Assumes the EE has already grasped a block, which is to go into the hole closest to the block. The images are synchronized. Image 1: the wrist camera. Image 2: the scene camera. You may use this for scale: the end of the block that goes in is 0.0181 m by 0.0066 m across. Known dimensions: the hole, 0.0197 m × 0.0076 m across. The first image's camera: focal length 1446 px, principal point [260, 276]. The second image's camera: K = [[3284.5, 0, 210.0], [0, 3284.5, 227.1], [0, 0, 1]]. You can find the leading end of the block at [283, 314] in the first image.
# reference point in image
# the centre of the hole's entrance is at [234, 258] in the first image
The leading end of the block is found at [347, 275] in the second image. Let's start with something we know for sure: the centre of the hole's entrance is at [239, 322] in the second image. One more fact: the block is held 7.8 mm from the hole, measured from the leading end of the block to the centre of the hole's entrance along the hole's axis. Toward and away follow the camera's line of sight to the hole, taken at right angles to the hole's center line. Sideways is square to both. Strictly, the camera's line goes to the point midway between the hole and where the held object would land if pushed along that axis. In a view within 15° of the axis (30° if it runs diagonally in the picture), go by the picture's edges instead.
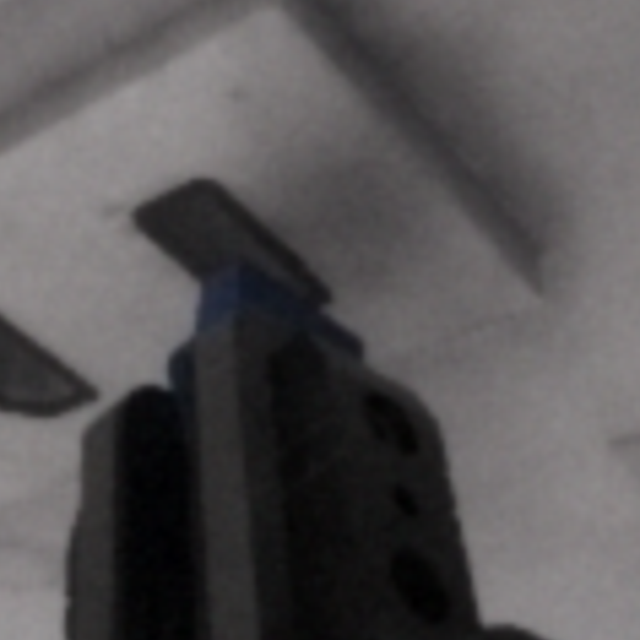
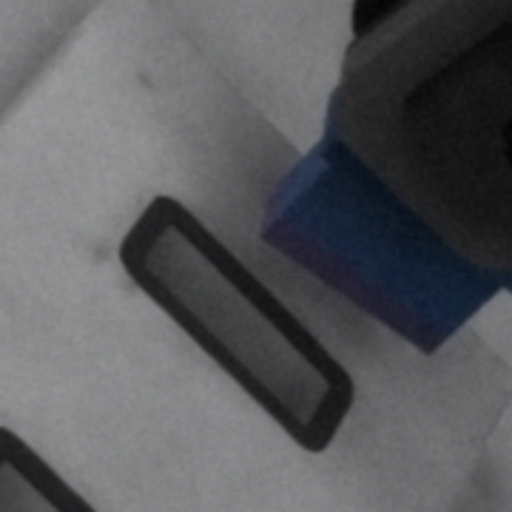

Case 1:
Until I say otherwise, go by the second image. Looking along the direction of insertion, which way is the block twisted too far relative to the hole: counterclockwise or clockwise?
counterclockwise
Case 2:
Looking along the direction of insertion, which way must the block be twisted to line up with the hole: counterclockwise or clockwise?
clockwise
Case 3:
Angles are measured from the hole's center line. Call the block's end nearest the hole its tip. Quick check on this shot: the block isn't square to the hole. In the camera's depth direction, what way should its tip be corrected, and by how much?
Away from the camera, 5°
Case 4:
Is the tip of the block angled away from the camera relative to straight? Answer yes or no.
no
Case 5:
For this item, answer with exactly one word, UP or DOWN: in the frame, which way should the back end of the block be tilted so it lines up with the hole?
DOWN
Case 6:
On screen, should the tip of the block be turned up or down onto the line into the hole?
up
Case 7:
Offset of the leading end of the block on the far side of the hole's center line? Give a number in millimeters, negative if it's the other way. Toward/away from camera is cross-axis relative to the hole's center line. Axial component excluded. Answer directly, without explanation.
5.5
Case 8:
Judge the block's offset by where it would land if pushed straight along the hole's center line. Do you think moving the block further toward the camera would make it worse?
No
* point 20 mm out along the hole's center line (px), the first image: [216, 404]
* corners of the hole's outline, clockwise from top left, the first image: [151, 219], [205, 192], [314, 295], [261, 318]
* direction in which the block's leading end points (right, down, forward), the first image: [0.06, -0.66, 0.75]
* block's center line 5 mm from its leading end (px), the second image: [385, 238]
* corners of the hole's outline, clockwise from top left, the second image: [173, 217], [335, 380], [307, 429], [140, 262]
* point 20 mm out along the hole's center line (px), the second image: [399, 198]
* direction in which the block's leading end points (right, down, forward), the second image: [-0.60, 0.62, 0.51]
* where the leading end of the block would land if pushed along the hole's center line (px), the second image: [287, 321]
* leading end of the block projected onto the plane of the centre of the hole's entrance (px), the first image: [288, 260]
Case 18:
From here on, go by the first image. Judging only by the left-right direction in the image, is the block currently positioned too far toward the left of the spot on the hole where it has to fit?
No
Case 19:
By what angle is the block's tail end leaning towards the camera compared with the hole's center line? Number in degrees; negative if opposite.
7
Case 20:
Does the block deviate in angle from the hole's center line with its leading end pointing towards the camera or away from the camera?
away
